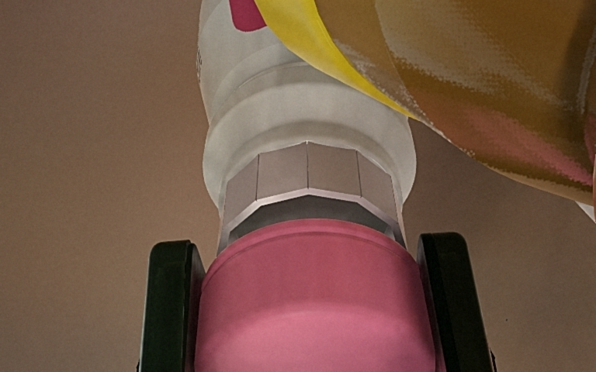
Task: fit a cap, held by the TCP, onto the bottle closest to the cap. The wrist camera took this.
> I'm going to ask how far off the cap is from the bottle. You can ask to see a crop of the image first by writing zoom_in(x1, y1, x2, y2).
zoom_in(120, 22, 470, 372)
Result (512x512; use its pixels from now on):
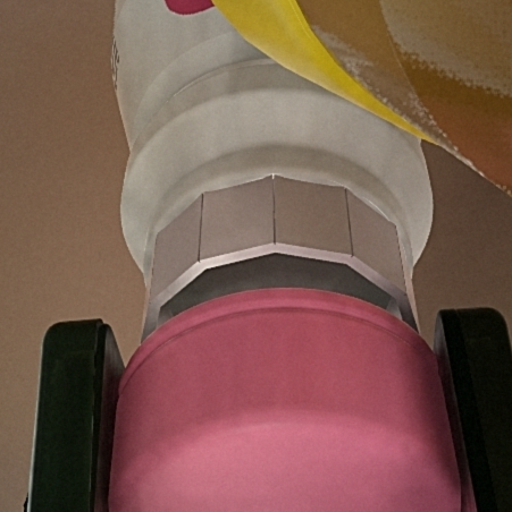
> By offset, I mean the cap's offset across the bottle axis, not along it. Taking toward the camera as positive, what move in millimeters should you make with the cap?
6 mm
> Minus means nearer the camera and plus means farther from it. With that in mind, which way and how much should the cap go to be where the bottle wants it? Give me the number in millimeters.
-6 mm
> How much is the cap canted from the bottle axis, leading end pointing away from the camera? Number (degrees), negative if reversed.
1
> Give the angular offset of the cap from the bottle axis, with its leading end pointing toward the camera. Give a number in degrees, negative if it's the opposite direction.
-1
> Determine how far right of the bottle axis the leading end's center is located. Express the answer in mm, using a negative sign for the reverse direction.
0
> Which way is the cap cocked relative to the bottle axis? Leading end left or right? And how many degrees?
Left, 1°
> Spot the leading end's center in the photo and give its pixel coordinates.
(281, 401)
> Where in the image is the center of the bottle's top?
(279, 349)
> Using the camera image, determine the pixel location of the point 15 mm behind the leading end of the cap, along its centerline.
(285, 506)
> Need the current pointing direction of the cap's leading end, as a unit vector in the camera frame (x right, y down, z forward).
[-0.01, -0.64, 0.76]
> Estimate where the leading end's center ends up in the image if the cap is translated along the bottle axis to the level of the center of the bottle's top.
(281, 380)
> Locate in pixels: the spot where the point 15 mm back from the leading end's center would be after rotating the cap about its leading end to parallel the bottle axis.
(284, 507)
